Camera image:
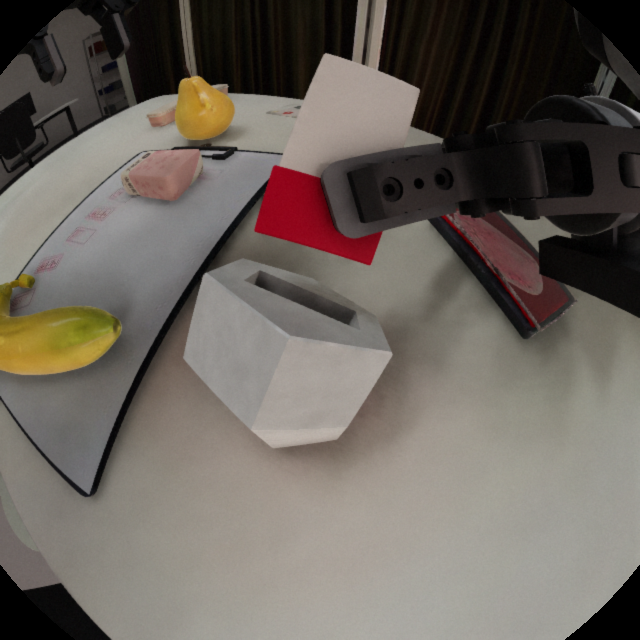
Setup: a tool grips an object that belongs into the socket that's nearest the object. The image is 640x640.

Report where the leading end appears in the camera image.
(312, 244)
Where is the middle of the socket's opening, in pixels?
(305, 297)
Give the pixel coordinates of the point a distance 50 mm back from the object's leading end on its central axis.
(358, 107)
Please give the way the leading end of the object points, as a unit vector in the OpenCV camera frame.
[-0.30, 0.89, 0.34]
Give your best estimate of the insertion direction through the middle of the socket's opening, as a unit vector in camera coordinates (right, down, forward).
[-0.40, 0.86, 0.32]
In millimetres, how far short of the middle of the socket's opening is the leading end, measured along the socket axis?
16 mm
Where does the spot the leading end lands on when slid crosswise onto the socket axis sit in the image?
(325, 251)
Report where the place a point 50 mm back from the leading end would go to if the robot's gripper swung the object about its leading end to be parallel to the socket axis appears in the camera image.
(373, 113)
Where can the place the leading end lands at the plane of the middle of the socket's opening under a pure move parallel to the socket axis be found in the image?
(293, 288)
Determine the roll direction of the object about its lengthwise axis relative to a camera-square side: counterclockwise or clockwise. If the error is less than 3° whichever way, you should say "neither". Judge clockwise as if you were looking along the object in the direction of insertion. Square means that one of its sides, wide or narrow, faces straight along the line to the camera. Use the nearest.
Counterclockwise
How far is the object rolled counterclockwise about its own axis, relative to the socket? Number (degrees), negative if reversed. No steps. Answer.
8
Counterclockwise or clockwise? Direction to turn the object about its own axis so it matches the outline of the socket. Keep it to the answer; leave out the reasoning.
Clockwise
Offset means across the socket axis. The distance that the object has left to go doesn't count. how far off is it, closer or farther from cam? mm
farther, 4 mm
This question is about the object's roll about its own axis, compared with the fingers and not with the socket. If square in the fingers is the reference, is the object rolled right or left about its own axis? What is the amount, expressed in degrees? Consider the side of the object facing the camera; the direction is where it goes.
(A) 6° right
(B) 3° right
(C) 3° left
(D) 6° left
C
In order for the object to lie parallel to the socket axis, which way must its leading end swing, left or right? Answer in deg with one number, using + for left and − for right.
6
